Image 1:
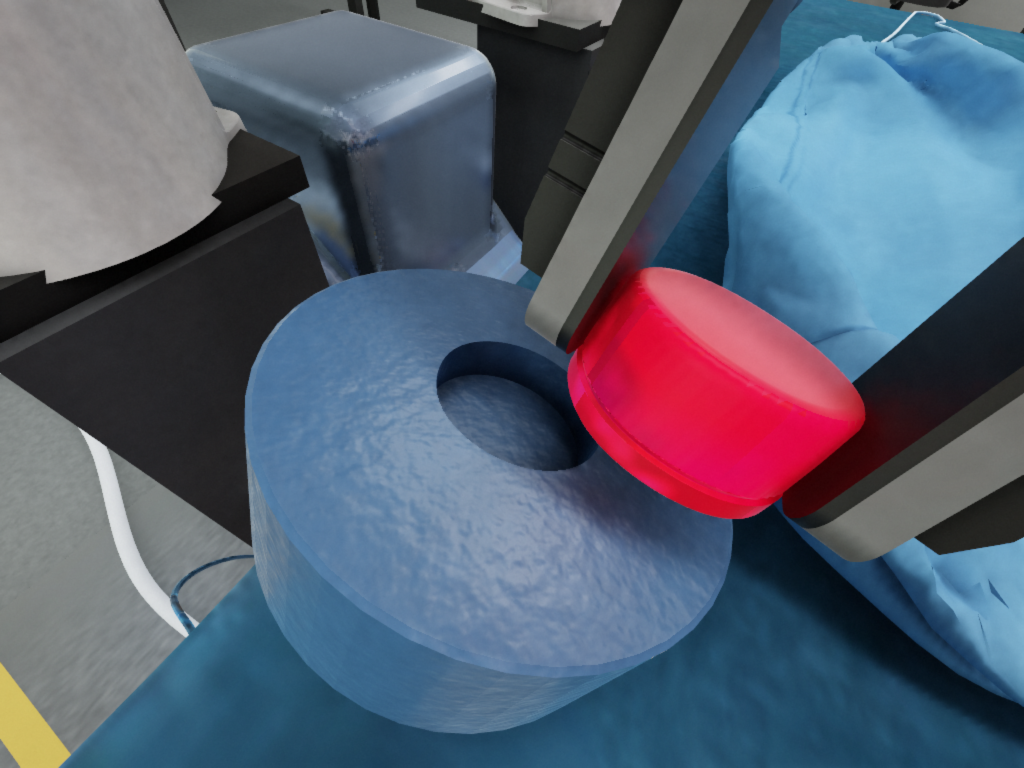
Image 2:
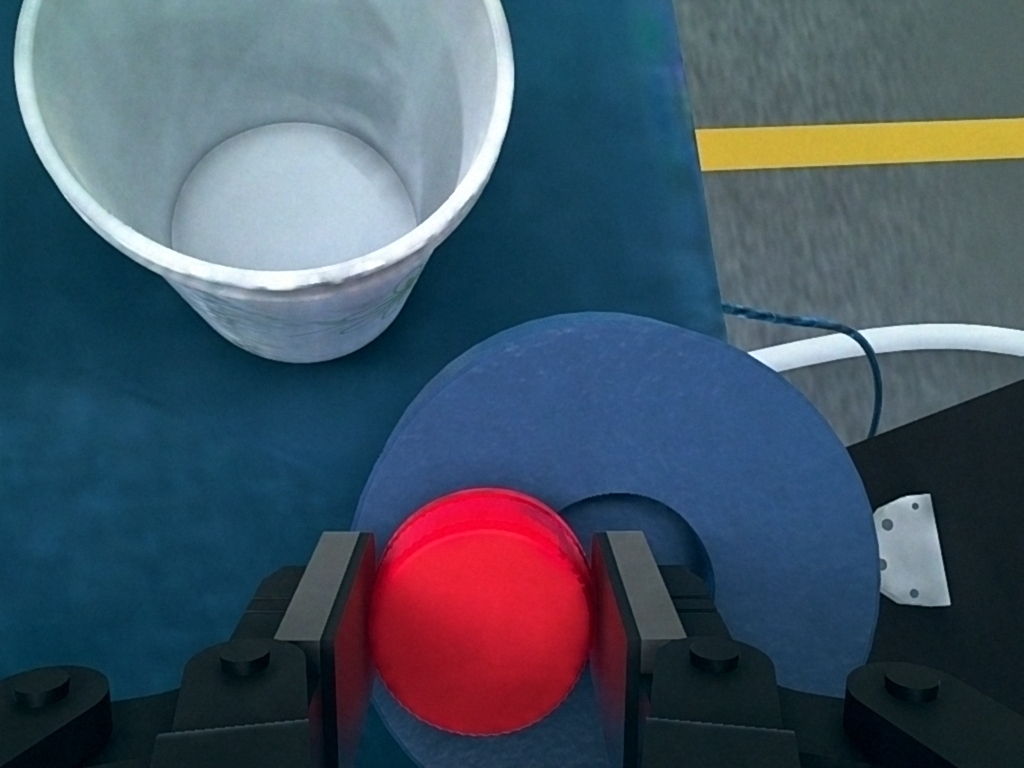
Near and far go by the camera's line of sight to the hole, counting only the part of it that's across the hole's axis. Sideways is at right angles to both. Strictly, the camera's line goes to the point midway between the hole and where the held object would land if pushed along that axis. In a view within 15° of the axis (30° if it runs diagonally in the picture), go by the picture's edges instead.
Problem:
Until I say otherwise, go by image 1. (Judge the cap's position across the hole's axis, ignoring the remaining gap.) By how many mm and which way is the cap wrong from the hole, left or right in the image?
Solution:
20.8 mm right
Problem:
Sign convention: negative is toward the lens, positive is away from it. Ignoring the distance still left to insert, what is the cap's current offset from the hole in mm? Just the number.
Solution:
-7.2
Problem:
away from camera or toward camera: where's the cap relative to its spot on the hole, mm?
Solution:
toward camera, 7.2 mm
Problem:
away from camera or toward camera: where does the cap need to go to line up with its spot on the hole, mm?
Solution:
away from camera, 7.2 mm
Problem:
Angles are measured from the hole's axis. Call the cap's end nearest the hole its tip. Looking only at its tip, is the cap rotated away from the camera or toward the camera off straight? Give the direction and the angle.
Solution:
Toward the camera, 3°
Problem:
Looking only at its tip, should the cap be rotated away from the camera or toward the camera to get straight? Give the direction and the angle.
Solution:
Away from the camera, 3°
